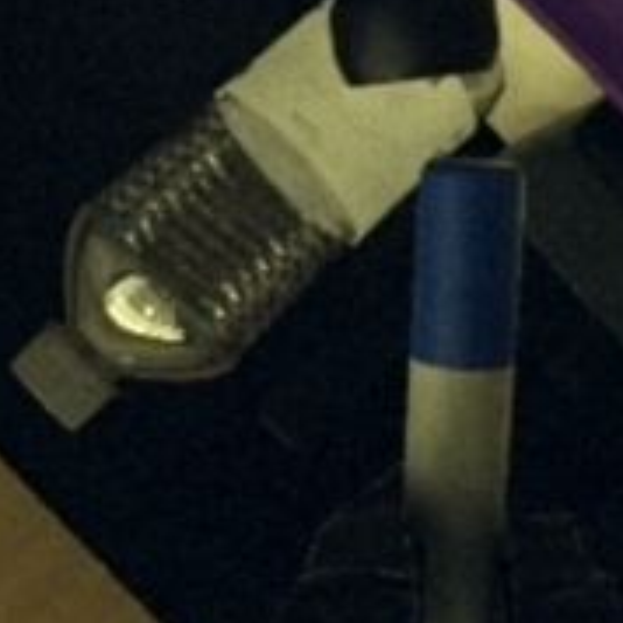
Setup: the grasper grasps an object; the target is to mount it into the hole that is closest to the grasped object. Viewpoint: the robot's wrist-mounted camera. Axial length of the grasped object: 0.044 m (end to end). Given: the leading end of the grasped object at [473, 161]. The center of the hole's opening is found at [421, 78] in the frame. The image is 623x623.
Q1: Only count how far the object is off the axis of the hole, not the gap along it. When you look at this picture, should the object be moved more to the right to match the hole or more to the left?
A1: left
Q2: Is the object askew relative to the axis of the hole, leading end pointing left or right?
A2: right
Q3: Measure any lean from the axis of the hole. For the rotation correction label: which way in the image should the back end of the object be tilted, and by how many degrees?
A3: Right, 10°
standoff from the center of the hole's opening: 7.5 mm
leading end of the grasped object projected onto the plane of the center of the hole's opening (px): [461, 72]
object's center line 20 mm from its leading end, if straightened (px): [500, 392]
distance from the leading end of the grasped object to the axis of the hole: 3.5 mm
